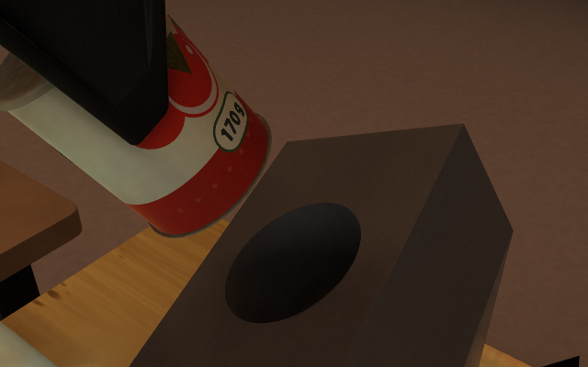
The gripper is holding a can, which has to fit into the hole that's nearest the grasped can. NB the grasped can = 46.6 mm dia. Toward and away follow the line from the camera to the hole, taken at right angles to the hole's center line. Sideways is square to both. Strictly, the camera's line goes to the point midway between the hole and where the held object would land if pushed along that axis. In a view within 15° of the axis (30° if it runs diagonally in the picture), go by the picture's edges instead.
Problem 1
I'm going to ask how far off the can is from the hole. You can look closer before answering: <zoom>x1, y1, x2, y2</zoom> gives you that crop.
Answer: <zoom>150, 27, 490, 367</zoom>
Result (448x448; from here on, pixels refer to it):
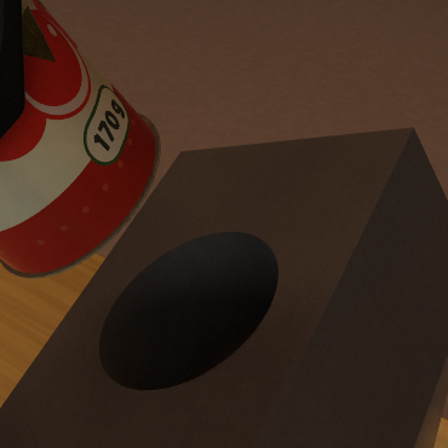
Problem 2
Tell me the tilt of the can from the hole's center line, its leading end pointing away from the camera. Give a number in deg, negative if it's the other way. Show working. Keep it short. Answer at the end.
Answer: If it were straight, the can would be seen about 65° from end-on
It's seen about 58° from end-on
Its rear end leans 65 - 58 = 7° towards the camera, so its leading end points away from the camera
Final answer: 7
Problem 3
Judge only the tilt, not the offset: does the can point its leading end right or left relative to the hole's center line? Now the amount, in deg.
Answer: Right, 7°
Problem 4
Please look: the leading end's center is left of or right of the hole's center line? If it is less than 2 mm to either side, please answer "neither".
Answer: Left
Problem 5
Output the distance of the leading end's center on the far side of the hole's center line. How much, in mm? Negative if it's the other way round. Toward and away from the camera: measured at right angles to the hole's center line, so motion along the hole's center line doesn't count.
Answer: 13.4
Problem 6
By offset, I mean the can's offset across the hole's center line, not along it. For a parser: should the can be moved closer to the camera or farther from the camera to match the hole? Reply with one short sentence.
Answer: It should be moved closer to the camera.
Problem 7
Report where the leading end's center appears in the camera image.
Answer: [75, 190]
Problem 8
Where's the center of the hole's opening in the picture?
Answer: [185, 305]
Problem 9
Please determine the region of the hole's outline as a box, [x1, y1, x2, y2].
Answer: [99, 231, 278, 389]
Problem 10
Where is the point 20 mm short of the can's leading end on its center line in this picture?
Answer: [16, 135]
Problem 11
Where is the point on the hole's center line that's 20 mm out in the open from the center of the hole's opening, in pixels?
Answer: [141, 246]
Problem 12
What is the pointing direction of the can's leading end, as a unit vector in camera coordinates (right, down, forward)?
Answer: [0.54, 0.57, 0.62]
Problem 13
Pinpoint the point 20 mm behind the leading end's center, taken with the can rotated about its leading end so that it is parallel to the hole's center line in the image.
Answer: [23, 123]
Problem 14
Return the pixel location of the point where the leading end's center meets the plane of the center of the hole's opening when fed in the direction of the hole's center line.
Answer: [153, 290]
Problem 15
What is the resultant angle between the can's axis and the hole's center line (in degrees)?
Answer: 10°
